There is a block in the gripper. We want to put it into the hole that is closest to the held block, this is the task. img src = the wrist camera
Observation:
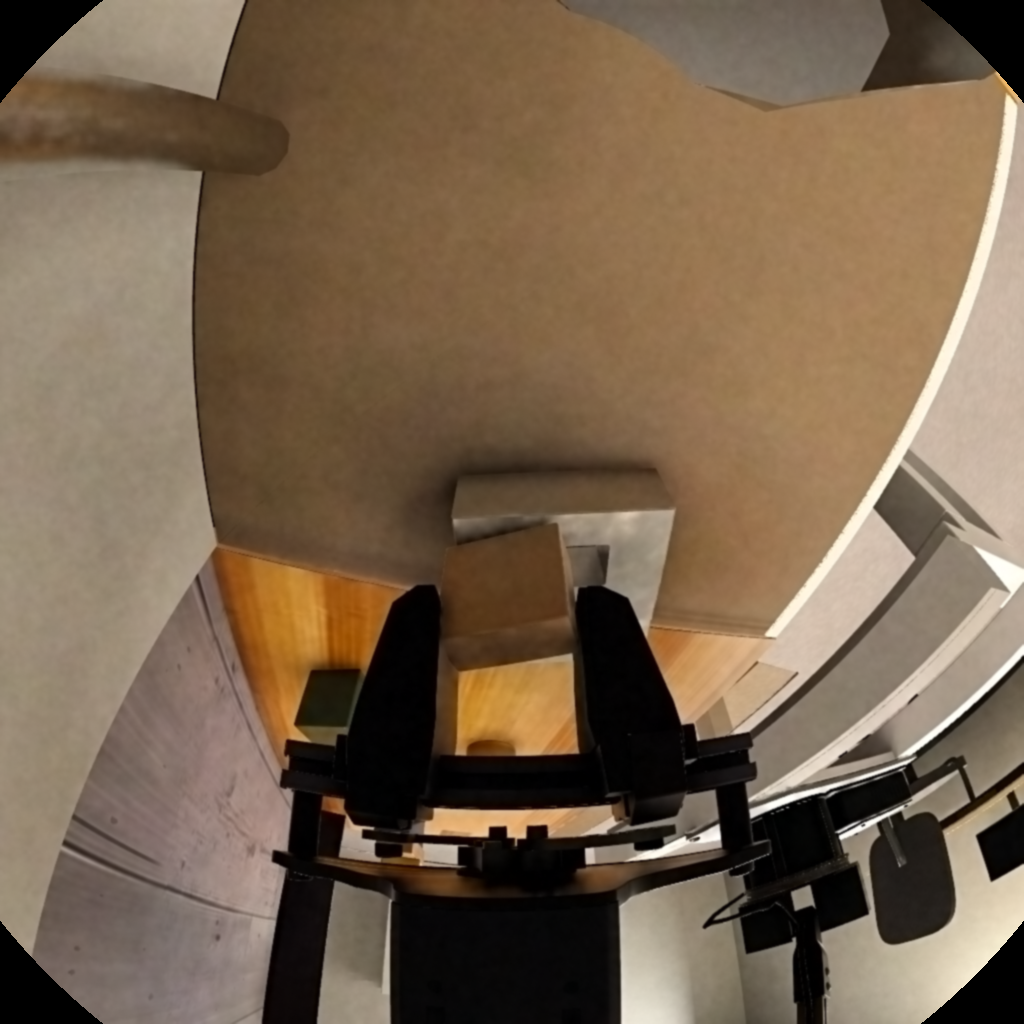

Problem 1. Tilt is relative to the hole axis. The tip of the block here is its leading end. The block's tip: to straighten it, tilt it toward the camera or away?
Away, by 4°.
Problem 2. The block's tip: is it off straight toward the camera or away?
Toward, by 4°.
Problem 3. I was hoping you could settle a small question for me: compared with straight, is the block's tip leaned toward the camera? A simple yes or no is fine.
Yes
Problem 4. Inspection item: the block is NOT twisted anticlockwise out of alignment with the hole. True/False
False
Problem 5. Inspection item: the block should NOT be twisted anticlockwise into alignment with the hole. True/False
True
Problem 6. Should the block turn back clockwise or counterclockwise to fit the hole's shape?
clockwise
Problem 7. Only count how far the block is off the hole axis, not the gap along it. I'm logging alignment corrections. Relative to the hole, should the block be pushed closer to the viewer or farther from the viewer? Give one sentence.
It should be pushed farther from the viewer.
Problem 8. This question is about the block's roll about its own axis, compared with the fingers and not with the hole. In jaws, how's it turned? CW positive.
-15°
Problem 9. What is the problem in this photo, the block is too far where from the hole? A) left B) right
A
